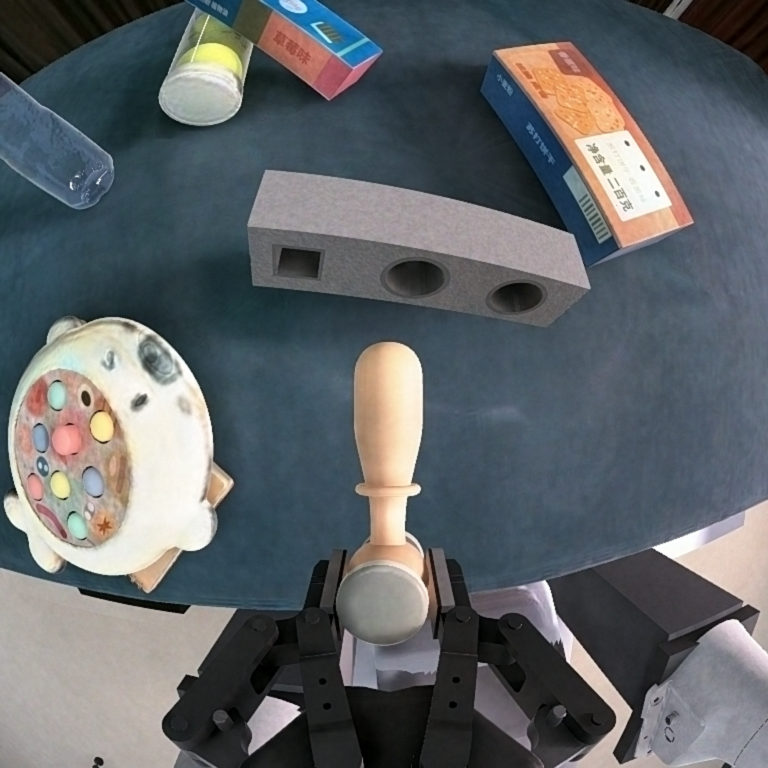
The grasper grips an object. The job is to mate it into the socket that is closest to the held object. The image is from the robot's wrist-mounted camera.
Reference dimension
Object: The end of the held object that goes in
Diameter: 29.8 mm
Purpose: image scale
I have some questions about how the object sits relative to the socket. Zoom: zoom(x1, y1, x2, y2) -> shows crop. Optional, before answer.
zoom(150, 160, 610, 620)
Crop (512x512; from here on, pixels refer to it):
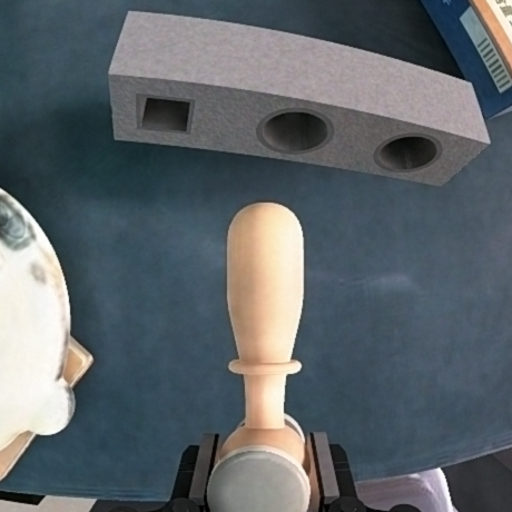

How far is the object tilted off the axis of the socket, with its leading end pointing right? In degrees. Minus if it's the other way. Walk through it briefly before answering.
Leading end at x=265, y=204
50 mm back along its center line: x=265, y=329
If it were straight, that would be at x=264, y=327
The difference has a component of 0.0 px left
At about 2.66 px/mm, that's 0.0 / 2.66 = 0.0 mm
Its tail end leans asin(0.0 / 50) = 0° that way
Final answer: 0

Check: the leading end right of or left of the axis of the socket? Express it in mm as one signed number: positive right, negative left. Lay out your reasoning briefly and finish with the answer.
Leading end at x=265, y=204, socket at x=295, y=132
Gap along the axis ≈ 41.5 mm
Pushed straight in, it lands at x=266, y=123
Its miss has a component of 29.0 px left
Scale that way ≈ 2.18 px/mm
Offset = 29.0 / 2.18 = 13.3 mm
Final answer: -13.3

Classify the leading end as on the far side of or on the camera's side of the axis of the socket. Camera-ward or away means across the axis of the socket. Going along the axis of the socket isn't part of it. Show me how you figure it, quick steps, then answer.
Leading end at x=265, y=204, socket at x=295, y=132
Gap along the axis ≈ 41.5 mm
Pushed straight in, it lands at x=266, y=123
Its miss has a component of 9.2 px towards the camera
Scale that way ≈ 1.32 px/mm
Offset = 9.2 / 1.32 = 7.0 mm
Final answer: camera's side

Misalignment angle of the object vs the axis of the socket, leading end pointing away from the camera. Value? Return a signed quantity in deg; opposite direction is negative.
-12

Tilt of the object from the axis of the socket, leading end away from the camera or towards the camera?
towards

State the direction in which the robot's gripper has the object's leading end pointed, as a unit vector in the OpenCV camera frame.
[0.00, -0.98, 0.17]

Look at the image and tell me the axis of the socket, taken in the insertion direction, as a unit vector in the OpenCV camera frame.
[0.01, -0.93, 0.37]

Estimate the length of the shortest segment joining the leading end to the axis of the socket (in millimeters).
15.0

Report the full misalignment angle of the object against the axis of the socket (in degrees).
12
